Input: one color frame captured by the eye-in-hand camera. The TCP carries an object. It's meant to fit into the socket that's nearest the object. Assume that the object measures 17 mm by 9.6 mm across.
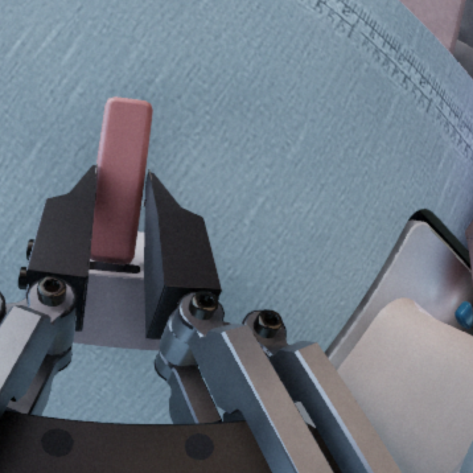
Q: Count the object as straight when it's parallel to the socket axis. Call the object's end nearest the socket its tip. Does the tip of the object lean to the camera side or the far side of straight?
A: It leans to the camera side, by 7°.

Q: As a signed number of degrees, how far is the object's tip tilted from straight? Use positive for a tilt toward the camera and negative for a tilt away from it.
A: +7°

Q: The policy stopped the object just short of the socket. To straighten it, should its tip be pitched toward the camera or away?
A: Its tip should be pitched away from the camera.

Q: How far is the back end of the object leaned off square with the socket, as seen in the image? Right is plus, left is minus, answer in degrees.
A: 3°

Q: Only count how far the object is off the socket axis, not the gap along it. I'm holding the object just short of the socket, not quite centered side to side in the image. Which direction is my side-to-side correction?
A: Rightward.

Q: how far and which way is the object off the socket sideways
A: 2 mm left

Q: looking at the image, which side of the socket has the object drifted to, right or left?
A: left
